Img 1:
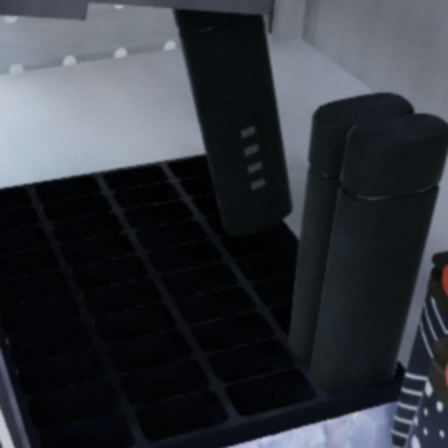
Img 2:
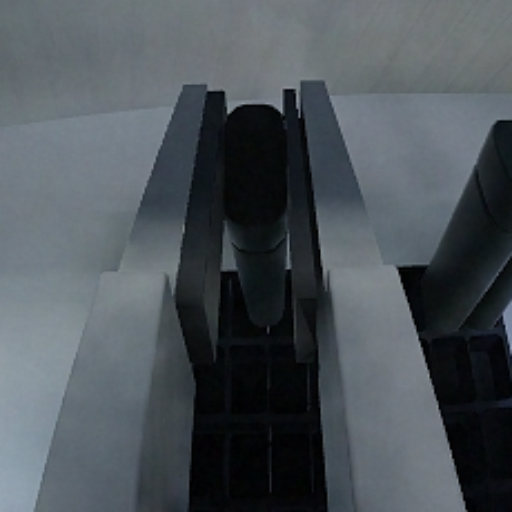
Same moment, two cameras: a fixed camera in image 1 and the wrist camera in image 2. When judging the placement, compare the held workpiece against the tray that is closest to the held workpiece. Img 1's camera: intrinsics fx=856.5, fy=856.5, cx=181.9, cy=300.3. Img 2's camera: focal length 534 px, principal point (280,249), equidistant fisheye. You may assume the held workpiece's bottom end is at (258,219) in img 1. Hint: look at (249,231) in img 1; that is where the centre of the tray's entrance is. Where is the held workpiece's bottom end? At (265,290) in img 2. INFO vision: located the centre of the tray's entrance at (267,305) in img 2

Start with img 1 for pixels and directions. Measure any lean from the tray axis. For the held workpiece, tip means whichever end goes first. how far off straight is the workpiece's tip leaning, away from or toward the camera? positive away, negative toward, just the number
+8°
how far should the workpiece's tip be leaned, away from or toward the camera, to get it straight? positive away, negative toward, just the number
-8°
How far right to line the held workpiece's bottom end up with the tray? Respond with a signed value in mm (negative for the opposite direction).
-2.5
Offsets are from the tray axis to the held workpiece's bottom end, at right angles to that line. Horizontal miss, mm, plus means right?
2.5 mm
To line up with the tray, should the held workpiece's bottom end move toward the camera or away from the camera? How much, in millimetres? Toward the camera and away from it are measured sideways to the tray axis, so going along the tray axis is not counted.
Toward, 1.9 mm
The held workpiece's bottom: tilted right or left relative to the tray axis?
Right
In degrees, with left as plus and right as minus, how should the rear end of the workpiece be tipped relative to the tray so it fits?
-12°
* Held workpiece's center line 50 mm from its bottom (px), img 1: (230,75)
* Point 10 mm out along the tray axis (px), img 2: (266,289)
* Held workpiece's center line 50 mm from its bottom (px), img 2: (260,229)
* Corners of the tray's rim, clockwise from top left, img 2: (118,277), (419,270), (429,332), (109,338)
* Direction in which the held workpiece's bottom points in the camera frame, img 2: [-0.01, 0.33, 0.94]
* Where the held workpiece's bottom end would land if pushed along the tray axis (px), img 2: (265,296)
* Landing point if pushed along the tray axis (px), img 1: (257,229)
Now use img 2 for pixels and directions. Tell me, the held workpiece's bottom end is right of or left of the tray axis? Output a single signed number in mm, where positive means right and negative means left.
-0.4
